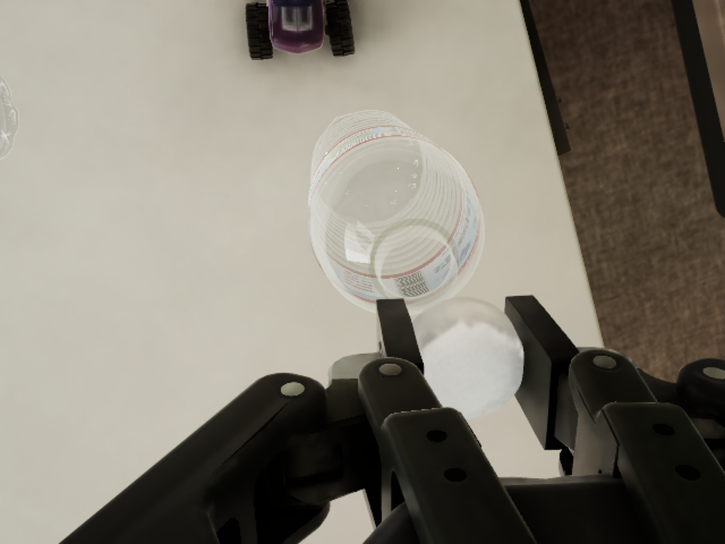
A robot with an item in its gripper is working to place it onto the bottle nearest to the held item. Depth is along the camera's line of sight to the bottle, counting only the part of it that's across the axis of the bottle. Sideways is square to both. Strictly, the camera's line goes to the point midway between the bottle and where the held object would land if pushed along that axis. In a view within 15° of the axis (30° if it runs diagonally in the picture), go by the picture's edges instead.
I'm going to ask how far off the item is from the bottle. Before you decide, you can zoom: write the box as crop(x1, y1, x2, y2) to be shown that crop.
crop(320, 180, 580, 440)
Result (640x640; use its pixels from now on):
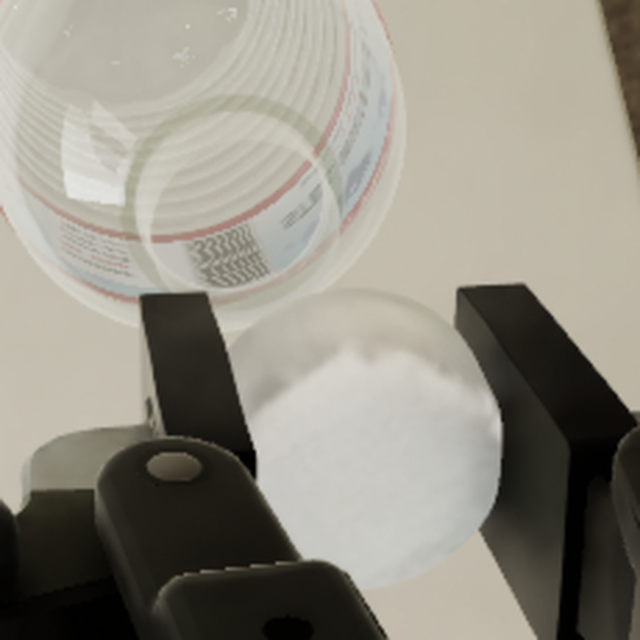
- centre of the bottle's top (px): [245, 232]
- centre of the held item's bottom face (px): [341, 414]
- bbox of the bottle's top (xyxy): [150, 139, 340, 322]
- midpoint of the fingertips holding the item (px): [327, 370]
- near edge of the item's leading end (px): [286, 300]
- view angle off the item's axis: 32°
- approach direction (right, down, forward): [-0.07, -0.32, 0.94]
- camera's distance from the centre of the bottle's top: 19.1 cm
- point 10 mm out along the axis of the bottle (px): [259, 262]
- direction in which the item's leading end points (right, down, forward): [-0.06, -0.39, 0.92]
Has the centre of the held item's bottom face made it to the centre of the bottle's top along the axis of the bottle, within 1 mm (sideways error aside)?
no
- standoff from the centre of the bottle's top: 32 mm
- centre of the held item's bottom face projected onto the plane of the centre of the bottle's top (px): [285, 299]
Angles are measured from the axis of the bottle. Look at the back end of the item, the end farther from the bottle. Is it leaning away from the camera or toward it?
Away
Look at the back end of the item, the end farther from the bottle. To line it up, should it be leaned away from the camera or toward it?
Toward it
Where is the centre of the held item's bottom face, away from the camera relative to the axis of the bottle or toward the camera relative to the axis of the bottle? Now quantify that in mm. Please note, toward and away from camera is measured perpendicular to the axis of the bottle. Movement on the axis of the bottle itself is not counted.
away, 10 mm
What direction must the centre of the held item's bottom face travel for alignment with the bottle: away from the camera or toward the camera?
toward
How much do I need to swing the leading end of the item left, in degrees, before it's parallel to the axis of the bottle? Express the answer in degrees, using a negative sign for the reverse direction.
3
